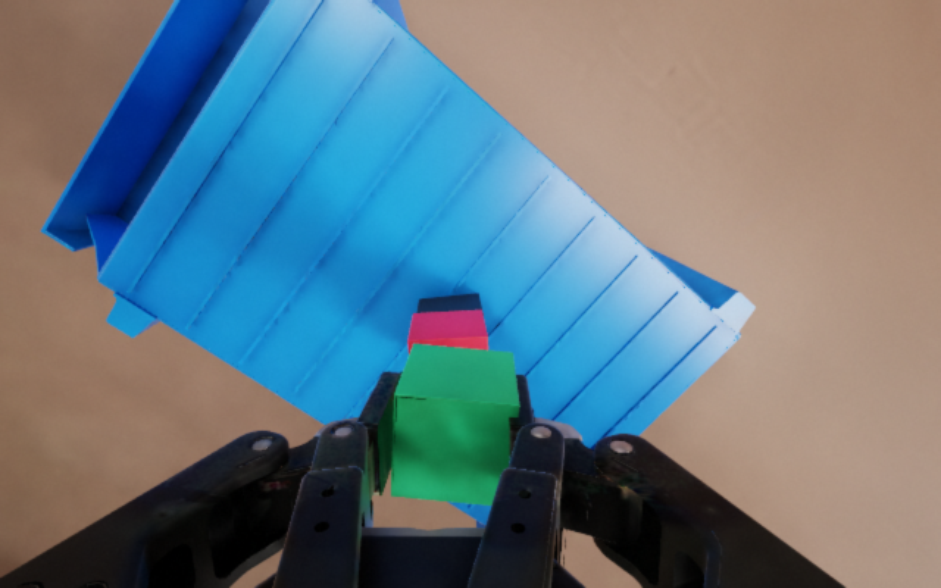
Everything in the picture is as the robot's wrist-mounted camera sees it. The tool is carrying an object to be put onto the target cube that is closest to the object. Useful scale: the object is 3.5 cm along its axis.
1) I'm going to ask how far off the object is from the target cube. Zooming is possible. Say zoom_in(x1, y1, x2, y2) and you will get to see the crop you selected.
zoom_in(320, 260, 600, 540)
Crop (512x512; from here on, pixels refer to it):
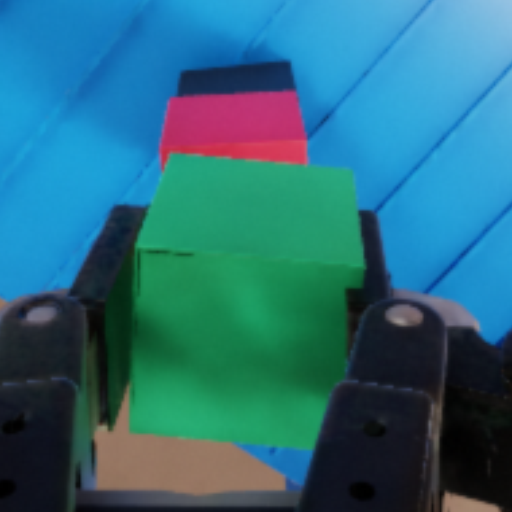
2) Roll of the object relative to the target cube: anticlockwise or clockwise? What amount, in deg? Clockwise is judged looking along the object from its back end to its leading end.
clockwise, 7.1°
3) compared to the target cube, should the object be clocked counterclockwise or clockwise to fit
counterclockwise
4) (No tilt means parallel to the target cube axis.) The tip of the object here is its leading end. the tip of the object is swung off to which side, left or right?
right
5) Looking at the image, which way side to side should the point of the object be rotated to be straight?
Left
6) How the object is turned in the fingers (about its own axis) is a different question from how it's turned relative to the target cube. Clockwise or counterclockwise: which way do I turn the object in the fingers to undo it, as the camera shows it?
counterclockwise
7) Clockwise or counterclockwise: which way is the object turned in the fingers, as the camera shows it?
clockwise
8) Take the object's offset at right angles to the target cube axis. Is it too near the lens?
Yes
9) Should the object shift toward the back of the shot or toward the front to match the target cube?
Toward the back
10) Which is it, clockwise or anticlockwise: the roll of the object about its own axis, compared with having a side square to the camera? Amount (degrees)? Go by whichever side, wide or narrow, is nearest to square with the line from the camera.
anticlockwise, 1.6°
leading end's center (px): (254, 241)
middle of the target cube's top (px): (237, 210)
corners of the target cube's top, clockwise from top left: (158, 147), (307, 138), (311, 269), (170, 278)
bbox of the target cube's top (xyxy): [158, 138, 311, 278]
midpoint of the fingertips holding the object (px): (253, 260)
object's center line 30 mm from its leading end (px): (244, 333)
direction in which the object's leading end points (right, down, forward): [0.04, -0.30, 0.95]
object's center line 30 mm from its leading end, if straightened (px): (260, 333)
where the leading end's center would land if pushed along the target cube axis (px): (250, 162)
